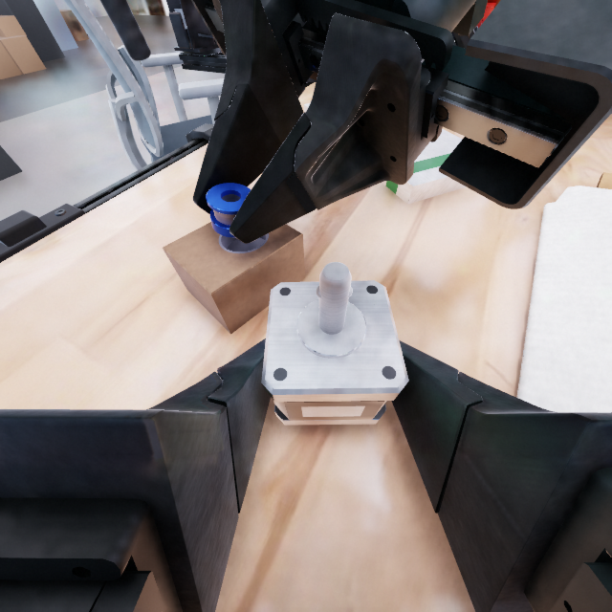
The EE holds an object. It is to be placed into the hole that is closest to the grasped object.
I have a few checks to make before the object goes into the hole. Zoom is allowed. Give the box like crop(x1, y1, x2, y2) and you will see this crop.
crop(180, 170, 280, 270)
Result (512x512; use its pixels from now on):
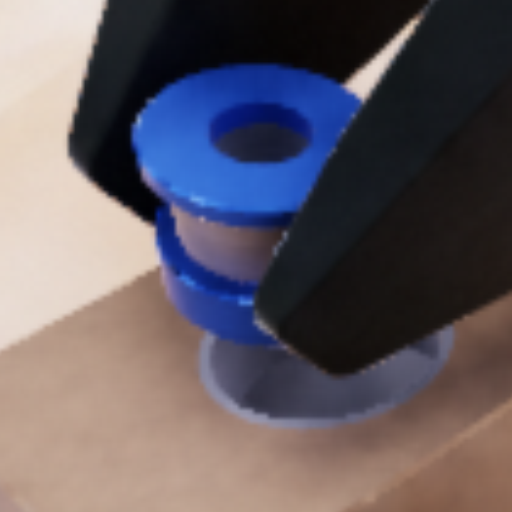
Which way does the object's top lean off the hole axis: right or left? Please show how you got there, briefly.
Leading end at [278, 273]
10 mm back along its center line: [266, 176]
If it were straight, that would be at [249, 171]
The difference has a component of 15.2 px right
At about 12.0 px/mm, that's 15.2 / 12.0 = 1.3 mm
Its top leans asin(1.3 / 10) = 7° that way, so its leading end points left
Answer: Right
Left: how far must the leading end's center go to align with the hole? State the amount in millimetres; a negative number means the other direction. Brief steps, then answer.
Leading end at [278, 273], hole at [327, 342]
Gap along the axis ≈ 8.2 mm
Pushed straight in, it lands at [300, 347]
Its miss has a component of 27.4 px left
Scale that way ≈ 10.59 px/mm
Offset = 27.4 / 10.59 = 2.6 mm
Answer: -2.6
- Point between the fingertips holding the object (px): [201, 282]
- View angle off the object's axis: 52°
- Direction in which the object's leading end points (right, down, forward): [-0.12, 0.56, 0.82]
